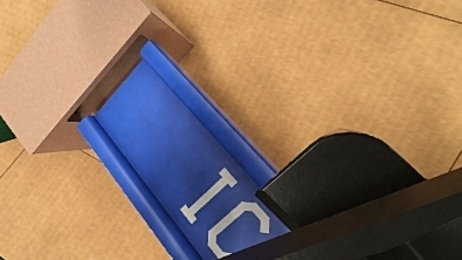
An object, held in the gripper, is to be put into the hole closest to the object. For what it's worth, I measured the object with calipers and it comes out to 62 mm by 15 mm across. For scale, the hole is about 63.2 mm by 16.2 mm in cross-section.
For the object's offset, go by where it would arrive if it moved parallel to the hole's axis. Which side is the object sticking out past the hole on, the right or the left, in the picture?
right

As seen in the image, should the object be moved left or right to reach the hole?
Left

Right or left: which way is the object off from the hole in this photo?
It's off to the right.

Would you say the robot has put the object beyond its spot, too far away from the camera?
No

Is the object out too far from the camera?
No

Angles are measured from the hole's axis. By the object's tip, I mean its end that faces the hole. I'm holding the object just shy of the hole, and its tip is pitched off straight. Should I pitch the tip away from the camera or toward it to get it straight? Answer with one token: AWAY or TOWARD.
TOWARD

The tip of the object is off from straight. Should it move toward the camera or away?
toward
